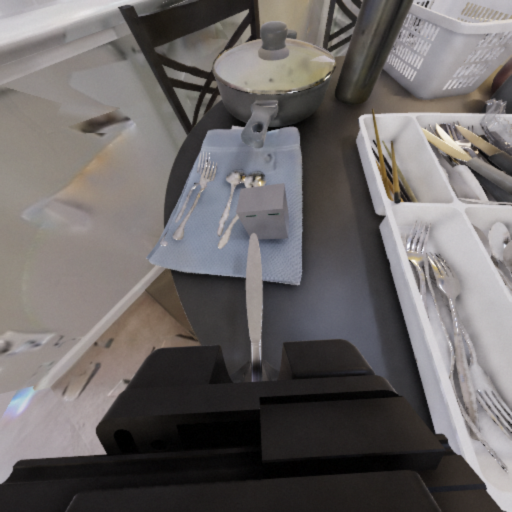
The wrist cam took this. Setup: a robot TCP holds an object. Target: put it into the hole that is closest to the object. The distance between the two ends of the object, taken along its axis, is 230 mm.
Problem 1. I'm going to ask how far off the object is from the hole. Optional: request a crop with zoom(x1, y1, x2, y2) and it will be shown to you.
zoom(200, 190, 300, 290)
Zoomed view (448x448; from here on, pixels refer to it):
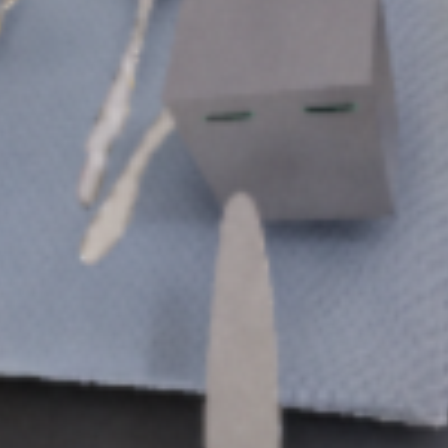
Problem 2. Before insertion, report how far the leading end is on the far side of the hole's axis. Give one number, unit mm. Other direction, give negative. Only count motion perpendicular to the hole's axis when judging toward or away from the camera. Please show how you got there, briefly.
Leading end at [239, 194], hole at [228, 117]
Gap along the axis ≈ 19.5 mm
Pushed straight in, it lands at [248, 134]
Its miss has a component of 13.6 px away from the camera
Scale that way ≈ 2.27 px/mm
Offset = 13.6 / 2.27 = 6.0 mm
=> 6.0
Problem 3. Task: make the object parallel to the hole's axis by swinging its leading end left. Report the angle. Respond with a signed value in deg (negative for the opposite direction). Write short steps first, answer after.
Leading end at [239, 194]
50 mm back along its center line: [244, 375]
If it were straight, that would be at [213, 373]
The difference has a component of 31.3 px right
At about 4.21 px/mm, that's 31.3 / 4.21 = 7.4 mm
Its tail end leans asin(7.4 / 50) = 9° that way, so its leading end points left
=> -9
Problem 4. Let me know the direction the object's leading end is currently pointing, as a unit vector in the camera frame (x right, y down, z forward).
[-0.03, -0.92, 0.40]
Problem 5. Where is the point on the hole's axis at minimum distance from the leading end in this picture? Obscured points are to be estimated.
[218, 178]
